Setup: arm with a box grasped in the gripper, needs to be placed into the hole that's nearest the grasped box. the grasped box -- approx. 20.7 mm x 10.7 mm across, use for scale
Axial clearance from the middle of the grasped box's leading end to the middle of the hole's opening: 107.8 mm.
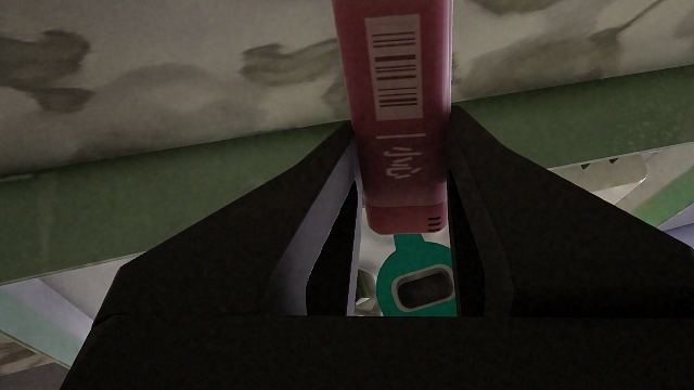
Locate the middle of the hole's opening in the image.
(424, 287)
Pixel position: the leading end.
(408, 221)
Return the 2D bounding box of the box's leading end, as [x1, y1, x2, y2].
[371, 205, 445, 237]
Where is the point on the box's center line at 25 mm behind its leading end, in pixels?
(403, 159)
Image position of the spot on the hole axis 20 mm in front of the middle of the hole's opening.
(423, 276)
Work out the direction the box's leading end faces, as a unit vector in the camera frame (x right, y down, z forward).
[0.12, 0.59, 0.80]
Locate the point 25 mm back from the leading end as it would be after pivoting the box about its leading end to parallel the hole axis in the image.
(403, 185)
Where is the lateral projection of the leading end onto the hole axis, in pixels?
(419, 199)
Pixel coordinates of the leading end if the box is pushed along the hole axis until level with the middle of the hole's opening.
(417, 302)
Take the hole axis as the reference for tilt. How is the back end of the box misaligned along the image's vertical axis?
Tilted up
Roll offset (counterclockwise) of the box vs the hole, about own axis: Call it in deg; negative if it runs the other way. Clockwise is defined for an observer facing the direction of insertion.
-16
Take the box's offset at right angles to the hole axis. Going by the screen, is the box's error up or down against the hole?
The error is down on the screen.
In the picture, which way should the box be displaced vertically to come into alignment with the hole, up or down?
Up
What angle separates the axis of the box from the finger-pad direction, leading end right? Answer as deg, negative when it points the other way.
+1
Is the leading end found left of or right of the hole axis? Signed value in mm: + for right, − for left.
-3.2
